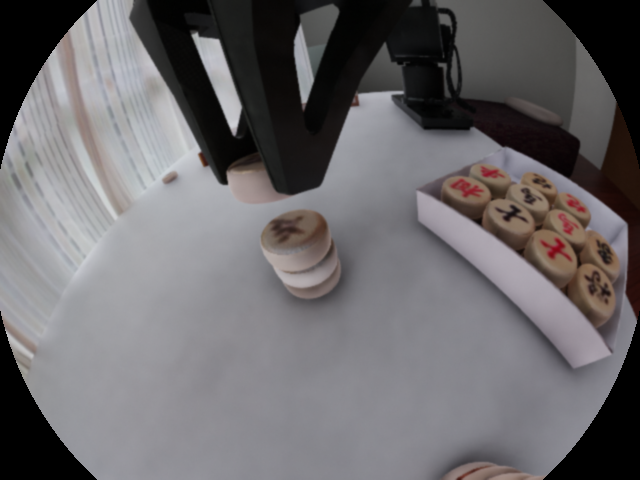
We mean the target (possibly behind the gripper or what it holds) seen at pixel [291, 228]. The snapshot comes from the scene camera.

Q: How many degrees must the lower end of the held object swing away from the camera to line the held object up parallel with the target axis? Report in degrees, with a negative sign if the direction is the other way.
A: 5.5
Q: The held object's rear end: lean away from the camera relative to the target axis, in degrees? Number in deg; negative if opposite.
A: 5.5
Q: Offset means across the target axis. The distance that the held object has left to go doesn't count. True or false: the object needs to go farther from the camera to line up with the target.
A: True
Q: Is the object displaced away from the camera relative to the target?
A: No
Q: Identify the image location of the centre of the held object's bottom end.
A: (274, 186)
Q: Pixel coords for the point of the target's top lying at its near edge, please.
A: (300, 250)
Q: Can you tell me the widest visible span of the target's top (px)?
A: 70 px
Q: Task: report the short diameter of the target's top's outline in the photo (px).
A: 42 px
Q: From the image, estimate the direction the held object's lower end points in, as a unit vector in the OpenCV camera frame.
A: [0.12, 0.81, 0.58]
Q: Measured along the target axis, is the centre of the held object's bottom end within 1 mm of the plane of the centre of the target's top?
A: No
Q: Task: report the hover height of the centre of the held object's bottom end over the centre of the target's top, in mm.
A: 18.9 mm
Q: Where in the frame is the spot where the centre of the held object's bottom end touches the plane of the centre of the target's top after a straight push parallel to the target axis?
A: (290, 231)
